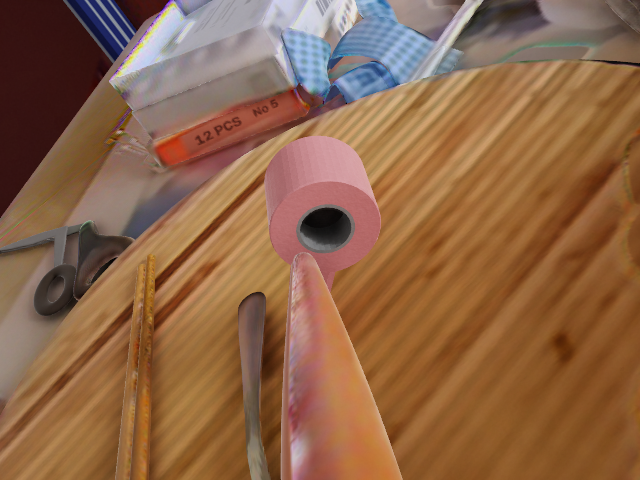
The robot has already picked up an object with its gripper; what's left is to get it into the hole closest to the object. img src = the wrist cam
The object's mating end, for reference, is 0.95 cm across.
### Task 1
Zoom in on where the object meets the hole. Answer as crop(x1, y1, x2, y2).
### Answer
crop(220, 180, 390, 350)
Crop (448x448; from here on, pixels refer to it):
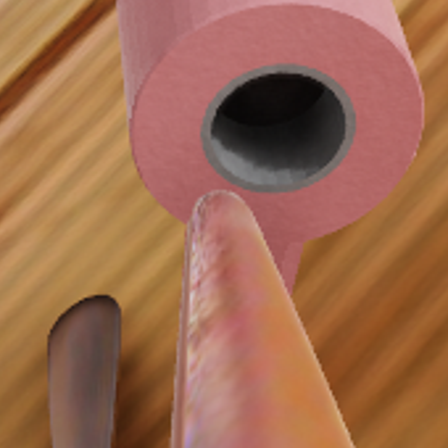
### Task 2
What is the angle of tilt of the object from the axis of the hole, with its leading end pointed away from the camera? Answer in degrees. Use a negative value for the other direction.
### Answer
0
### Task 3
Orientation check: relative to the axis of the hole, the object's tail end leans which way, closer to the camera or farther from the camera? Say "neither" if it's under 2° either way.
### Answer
neither
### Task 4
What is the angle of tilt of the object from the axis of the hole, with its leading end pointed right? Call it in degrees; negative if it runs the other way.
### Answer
0
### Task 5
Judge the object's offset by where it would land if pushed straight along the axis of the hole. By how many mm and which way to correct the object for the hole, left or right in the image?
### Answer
8.2 mm right
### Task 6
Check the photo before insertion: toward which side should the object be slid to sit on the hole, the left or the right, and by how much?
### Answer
The right, 8.2 mm
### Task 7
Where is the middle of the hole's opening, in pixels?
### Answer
(278, 130)
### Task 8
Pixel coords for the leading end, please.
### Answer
(217, 204)
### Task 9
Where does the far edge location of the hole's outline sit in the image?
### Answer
(288, 184)
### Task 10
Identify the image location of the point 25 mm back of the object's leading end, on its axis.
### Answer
(242, 355)
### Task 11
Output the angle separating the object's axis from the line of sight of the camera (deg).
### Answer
37°
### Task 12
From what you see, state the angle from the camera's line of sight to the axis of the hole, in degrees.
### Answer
35°
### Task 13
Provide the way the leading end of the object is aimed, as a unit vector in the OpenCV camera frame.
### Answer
[-0.12, -0.57, 0.82]
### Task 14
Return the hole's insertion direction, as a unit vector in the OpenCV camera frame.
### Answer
[-0.12, -0.57, 0.81]
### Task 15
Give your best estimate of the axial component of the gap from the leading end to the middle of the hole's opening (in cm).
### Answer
1.02 cm
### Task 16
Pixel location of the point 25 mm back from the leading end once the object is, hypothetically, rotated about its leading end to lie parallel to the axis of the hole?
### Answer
(242, 357)
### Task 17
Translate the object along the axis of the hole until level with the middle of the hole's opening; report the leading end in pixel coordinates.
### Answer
(209, 150)
